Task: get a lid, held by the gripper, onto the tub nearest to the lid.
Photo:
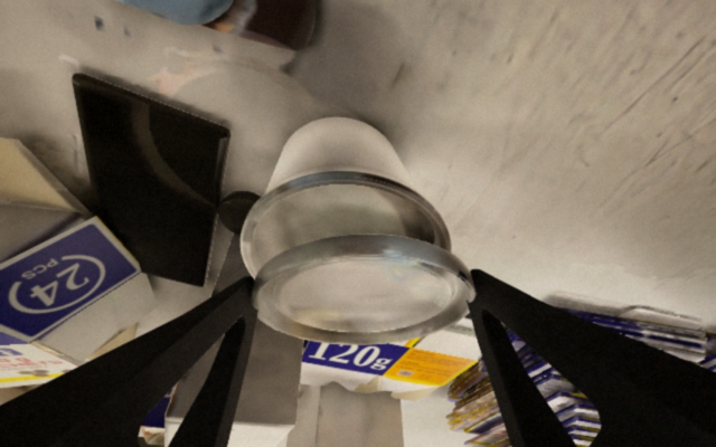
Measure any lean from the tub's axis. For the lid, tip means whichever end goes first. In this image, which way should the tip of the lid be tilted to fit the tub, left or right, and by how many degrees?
Right, 2 degrees
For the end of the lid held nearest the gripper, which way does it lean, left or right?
right
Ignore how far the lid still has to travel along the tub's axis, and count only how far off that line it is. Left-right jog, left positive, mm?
8 mm
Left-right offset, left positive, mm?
-8 mm
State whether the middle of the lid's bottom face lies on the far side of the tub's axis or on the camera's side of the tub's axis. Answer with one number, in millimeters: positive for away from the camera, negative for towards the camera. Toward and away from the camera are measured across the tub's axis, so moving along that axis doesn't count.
+1
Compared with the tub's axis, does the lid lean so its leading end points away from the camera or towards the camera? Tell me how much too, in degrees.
Towards, 10°
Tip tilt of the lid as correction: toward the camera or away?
As correction, the tip should be tilted 10° away from the camera.
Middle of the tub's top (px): [346, 263]
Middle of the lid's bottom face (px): [362, 294]
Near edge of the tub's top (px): [345, 174]
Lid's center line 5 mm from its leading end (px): [363, 305]
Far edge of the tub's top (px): [346, 319]
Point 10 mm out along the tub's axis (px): [345, 281]
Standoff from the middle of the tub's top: 16 mm
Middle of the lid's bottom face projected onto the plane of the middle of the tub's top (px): [362, 264]
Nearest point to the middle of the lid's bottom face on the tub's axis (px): [344, 292]
